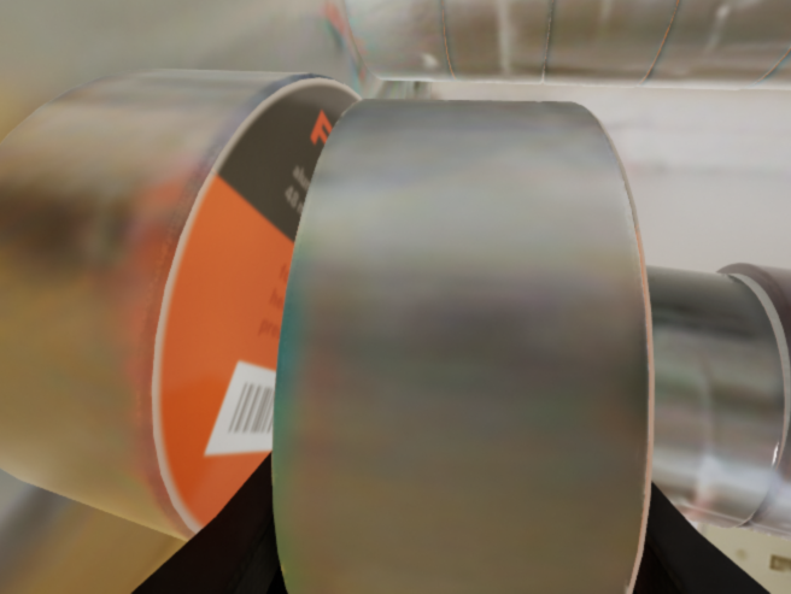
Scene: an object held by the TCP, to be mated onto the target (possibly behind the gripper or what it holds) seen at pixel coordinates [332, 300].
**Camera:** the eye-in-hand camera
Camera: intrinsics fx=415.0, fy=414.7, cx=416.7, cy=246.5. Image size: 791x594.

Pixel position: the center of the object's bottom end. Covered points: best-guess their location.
(365, 330)
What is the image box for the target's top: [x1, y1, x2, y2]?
[152, 77, 398, 546]
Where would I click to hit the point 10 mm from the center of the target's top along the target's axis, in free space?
(362, 306)
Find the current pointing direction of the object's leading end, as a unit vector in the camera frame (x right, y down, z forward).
[-0.99, -0.05, 0.09]
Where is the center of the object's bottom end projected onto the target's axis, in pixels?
(370, 307)
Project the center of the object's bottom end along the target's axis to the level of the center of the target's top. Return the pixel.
(326, 322)
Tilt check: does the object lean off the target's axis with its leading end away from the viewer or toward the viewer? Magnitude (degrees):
toward, 8°
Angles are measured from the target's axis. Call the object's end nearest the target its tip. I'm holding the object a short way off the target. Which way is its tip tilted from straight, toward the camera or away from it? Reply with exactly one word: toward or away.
toward
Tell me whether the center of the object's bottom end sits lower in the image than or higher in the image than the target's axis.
lower
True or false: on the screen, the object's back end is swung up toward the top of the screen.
True
